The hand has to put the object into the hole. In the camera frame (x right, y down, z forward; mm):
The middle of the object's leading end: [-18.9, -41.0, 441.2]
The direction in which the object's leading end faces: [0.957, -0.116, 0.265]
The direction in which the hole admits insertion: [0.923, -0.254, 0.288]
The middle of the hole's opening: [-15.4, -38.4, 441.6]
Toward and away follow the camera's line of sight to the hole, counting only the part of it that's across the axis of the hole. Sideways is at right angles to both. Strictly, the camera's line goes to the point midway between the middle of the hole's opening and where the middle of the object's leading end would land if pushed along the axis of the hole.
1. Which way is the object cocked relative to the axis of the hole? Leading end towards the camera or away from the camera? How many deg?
towards, 2 degrees
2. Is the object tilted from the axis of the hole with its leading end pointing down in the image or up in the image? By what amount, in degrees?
down, 8 degrees
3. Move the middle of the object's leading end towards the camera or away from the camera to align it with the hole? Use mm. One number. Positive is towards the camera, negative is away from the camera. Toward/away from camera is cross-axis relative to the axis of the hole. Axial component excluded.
0.8
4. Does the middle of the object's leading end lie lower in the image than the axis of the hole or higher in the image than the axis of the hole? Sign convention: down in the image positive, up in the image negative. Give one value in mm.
-3.3
